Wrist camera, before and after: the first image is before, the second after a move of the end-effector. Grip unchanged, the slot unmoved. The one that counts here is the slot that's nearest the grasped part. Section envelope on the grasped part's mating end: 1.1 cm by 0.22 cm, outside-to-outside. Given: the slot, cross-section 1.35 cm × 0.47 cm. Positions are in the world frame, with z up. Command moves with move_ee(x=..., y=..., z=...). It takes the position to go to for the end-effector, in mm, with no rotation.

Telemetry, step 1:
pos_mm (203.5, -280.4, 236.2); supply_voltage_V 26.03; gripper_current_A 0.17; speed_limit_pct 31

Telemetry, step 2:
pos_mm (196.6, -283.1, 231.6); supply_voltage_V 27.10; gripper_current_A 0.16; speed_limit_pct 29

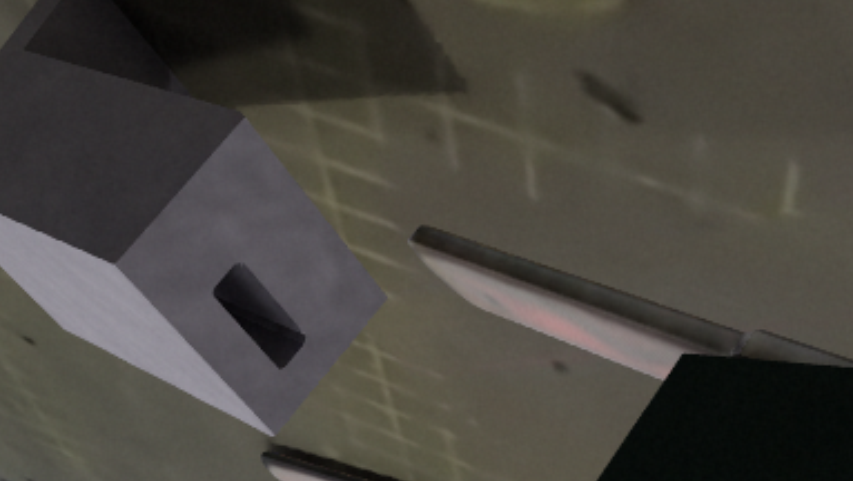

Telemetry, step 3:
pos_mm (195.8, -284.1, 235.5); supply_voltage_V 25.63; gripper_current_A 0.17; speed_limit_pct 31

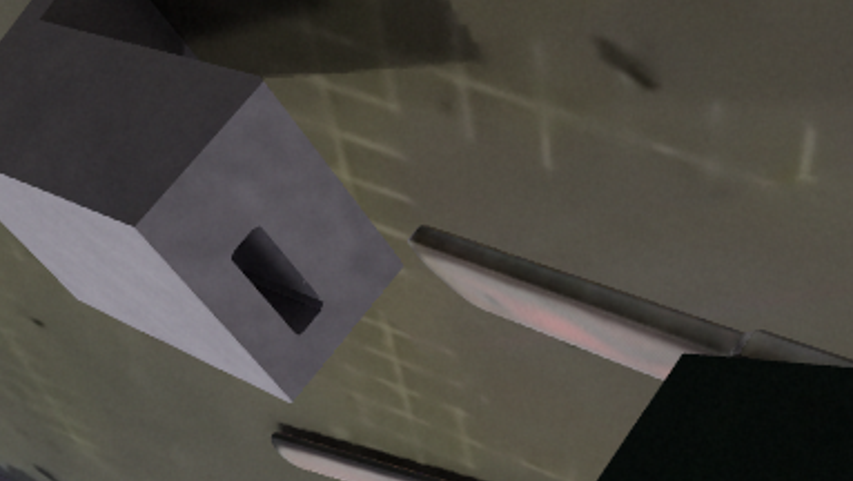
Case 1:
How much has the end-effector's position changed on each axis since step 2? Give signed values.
(-0.8, -1.0, 3.9)
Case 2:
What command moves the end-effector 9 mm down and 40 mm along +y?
move_ee(x=195.8, y=-244.1, z=226.5)
